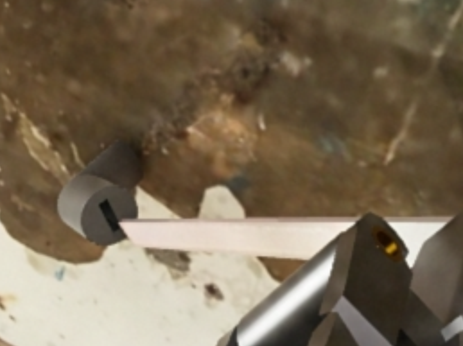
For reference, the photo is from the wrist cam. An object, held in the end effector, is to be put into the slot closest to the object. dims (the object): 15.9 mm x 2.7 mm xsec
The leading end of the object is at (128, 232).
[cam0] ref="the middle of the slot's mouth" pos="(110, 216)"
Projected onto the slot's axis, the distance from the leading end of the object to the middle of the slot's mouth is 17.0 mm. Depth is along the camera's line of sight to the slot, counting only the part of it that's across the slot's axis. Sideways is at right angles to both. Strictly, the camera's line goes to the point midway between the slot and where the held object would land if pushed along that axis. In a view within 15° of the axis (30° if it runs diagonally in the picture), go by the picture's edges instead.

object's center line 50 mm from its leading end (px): (169, 234)
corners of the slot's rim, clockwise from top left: (98, 204), (106, 199), (121, 227), (113, 232)
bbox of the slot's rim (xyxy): [98, 199, 121, 232]
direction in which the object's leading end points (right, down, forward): [-0.58, 0.20, 0.79]
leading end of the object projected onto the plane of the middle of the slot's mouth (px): (118, 226)
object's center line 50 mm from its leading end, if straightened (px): (164, 254)

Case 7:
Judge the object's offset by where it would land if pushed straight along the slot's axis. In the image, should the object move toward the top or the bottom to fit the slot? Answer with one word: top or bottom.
top

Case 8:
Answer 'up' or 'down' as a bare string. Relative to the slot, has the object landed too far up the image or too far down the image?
down

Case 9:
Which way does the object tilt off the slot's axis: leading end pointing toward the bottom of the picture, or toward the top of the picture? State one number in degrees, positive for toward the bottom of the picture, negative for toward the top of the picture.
10

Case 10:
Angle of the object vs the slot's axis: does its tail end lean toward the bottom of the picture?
no

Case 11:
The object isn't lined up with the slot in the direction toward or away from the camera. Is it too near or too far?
Too far
